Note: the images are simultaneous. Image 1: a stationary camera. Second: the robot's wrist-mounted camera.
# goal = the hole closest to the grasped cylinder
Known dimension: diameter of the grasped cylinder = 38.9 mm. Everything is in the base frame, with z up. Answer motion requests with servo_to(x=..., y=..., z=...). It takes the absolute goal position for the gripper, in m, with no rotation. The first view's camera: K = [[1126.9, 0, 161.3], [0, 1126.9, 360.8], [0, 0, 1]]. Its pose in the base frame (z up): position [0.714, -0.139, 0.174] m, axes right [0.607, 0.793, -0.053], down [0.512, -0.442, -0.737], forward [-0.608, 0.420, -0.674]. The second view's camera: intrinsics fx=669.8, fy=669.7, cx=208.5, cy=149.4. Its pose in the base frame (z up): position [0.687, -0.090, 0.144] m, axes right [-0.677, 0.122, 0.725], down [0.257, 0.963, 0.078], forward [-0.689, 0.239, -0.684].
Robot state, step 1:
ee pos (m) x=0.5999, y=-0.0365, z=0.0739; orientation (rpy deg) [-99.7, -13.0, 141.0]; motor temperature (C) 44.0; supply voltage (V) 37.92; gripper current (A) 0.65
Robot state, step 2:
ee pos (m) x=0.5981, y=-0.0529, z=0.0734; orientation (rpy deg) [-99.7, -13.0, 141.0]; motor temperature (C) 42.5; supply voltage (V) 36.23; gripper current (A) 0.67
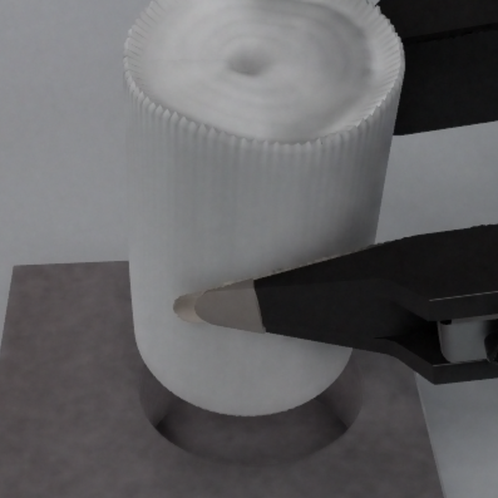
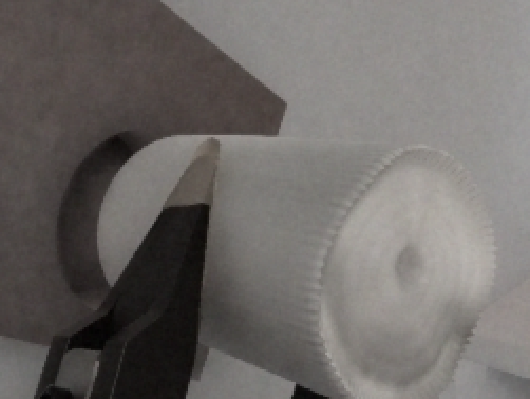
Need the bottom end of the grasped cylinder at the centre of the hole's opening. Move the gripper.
servo_to(x=0.5993, y=-0.0523, z=0.0614)
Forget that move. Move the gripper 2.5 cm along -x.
servo_to(x=0.5731, y=-0.0529, z=0.0734)
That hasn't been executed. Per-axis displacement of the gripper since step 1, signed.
x=-0.0018, y=-0.0164, z=-0.0005
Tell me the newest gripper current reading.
0.67 A
